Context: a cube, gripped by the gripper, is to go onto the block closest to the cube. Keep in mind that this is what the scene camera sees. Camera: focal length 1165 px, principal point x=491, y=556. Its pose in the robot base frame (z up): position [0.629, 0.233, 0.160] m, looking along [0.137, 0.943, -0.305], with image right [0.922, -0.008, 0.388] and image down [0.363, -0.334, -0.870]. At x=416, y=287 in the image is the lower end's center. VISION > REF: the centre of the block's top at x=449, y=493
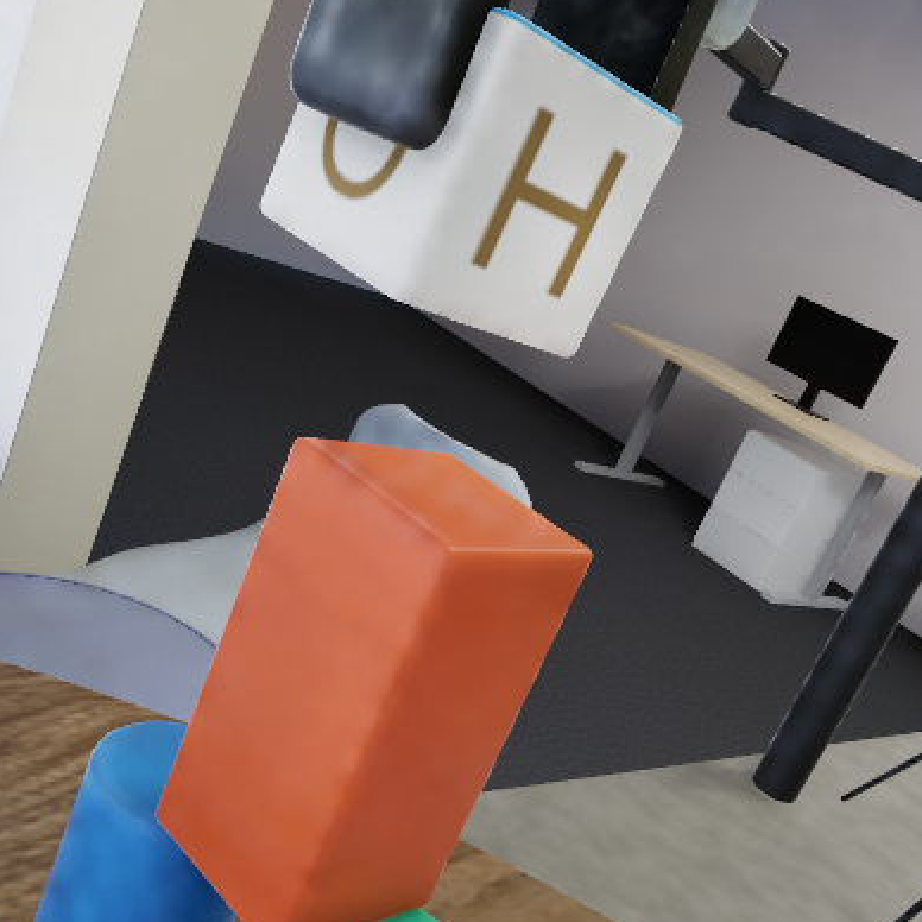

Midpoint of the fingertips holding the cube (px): x=461, y=175
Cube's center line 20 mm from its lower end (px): x=484, y=129
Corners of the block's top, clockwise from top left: x=291, y=431, x=449, y=450, x=600, y=552, x=449, y=549
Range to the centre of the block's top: 14.8 cm
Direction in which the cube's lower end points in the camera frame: [-0.42, 0.86, 0.28]
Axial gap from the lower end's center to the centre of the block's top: 21.8 mm
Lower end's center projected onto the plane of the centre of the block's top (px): x=353, y=447
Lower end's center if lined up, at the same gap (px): x=517, y=334
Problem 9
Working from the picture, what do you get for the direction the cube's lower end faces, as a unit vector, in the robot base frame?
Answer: [-0.03, -0.02, -1.00]
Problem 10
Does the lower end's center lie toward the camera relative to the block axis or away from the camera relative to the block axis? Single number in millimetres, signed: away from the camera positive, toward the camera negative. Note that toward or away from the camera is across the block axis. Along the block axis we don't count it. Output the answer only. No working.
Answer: 2.8
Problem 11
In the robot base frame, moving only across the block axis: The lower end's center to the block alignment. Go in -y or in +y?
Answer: -y
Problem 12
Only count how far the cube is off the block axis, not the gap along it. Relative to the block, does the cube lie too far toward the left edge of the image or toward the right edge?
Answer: It lies too far toward the left edge.
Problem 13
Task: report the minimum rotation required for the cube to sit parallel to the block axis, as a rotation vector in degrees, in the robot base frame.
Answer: [1, -2, 0]
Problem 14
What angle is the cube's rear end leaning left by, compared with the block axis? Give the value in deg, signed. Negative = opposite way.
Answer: -2
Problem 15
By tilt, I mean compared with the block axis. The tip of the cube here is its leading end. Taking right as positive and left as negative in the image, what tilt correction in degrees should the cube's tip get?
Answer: 2°
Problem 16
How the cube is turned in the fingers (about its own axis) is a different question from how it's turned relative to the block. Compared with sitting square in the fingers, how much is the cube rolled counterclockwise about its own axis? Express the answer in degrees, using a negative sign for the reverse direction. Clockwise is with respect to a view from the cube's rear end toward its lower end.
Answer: -6
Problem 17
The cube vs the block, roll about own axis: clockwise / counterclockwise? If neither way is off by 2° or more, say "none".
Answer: Clockwise
